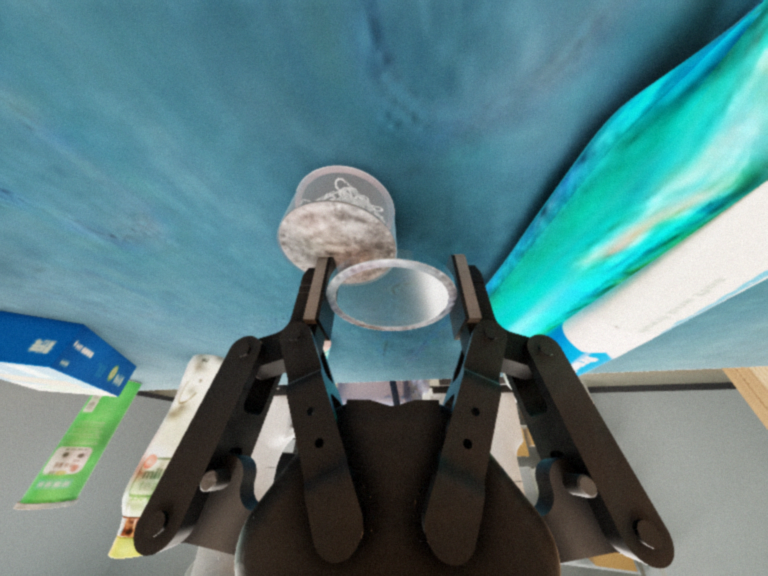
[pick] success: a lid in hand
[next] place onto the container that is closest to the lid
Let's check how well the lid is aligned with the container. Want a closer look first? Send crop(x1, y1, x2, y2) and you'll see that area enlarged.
crop(230, 30, 560, 360)
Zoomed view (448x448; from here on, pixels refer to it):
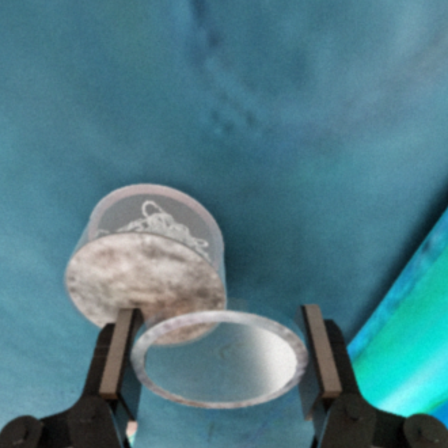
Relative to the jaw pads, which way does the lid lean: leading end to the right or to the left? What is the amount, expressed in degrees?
right, 1 deg
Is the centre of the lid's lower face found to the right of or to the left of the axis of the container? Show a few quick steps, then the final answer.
Leading end at [218, 356], container at [147, 299]
Gap along the axis ≈ 18.3 mm
Pushed straight on, it lands at [219, 317]
Its miss has a component of 72.8 px to the right
Scale that way ≈ 2.64 px/mm
Offset = 72.8 / 2.64 = 27.6 mm
Final answer: right
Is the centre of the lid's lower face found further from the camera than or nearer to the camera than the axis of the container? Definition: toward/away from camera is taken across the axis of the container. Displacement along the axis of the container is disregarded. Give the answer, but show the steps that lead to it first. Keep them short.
Leading end at [218, 356], container at [147, 299]
Gap along the axis ≈ 18.3 mm
Pushed straight on, it lands at [219, 317]
Its miss has a component of 10.8 px further from the camera
Scale that way ≈ 1.75 px/mm
Offset = 10.8 / 1.75 = 6.2 mm
Final answer: further
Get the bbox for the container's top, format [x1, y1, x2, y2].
[64, 230, 227, 345]
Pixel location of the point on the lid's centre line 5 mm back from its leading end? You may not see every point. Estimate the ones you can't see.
[218, 368]
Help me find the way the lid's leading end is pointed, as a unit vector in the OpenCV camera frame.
[0.02, -0.82, 0.58]
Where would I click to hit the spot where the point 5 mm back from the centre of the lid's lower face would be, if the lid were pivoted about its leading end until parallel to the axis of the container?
[218, 368]
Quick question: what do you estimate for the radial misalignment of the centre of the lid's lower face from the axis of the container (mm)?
28.2 mm
